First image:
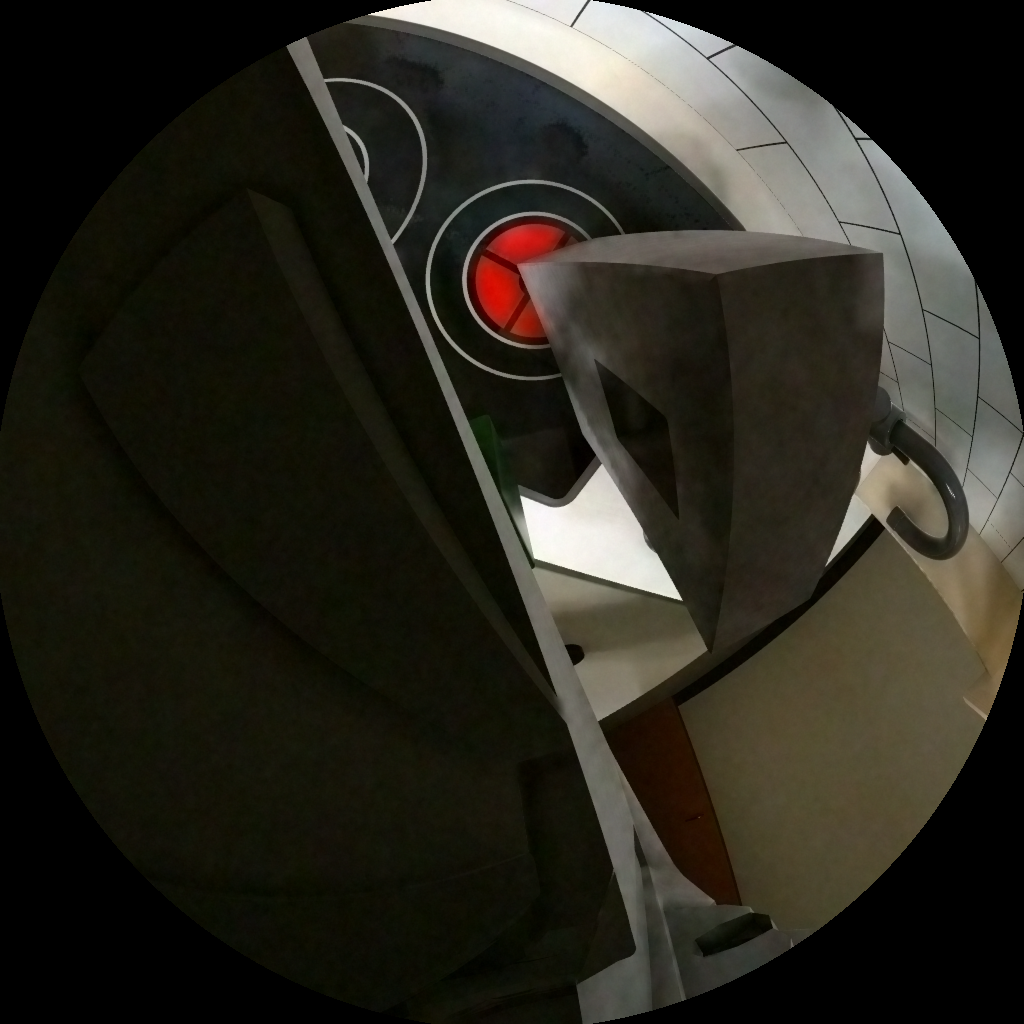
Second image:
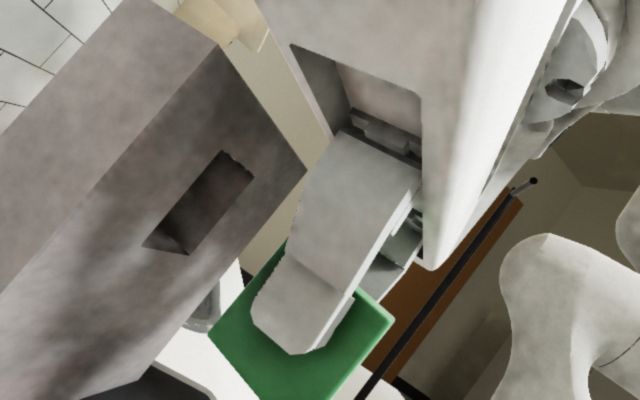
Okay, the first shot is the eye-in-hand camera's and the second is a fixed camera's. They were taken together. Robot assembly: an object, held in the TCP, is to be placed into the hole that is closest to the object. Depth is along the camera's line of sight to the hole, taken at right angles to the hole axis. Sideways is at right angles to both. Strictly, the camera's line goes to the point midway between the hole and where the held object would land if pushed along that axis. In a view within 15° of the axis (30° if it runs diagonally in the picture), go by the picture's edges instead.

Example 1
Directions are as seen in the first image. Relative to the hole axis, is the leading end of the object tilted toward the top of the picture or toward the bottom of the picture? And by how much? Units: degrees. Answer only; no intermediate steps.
down, 4°
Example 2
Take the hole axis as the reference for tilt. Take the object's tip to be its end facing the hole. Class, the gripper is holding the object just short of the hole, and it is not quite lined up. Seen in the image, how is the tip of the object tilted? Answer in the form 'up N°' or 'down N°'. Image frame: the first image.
down 4°
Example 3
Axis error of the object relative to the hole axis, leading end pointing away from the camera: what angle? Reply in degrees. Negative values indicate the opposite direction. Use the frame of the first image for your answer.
1
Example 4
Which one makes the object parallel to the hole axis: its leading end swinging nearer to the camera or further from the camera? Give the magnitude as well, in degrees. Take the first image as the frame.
nearer, 1°
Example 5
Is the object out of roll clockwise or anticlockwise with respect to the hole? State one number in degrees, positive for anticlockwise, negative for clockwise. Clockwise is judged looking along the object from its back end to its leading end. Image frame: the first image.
0
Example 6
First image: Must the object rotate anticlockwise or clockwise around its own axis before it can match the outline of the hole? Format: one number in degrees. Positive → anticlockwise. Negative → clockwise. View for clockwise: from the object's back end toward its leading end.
0
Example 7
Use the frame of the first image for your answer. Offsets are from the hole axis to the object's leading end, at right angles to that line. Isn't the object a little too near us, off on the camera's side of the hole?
No
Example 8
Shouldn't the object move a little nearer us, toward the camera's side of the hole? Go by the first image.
Yes
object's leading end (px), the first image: (510, 484)
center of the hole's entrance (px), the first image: (635, 431)
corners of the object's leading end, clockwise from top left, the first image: (488, 411), (517, 480), (537, 569), (500, 489)
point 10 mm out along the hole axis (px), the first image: (597, 446)
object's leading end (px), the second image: (265, 285)
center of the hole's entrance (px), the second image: (204, 207)
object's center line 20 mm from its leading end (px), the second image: (309, 330)
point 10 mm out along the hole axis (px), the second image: (223, 224)
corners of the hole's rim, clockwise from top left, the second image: (222, 148), (255, 176), (189, 255), (139, 246)
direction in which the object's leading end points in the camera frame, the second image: [-0.72, -0.57, 0.38]
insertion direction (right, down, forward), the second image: [-0.75, -0.57, 0.32]
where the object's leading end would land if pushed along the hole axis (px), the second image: (199, 224)
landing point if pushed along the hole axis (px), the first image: (628, 434)
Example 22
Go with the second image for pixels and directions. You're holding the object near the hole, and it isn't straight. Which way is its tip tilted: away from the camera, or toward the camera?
away
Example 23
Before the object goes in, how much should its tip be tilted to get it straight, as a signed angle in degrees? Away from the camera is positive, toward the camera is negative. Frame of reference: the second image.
-3°
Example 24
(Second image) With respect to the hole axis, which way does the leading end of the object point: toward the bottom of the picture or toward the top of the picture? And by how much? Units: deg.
up, 2°
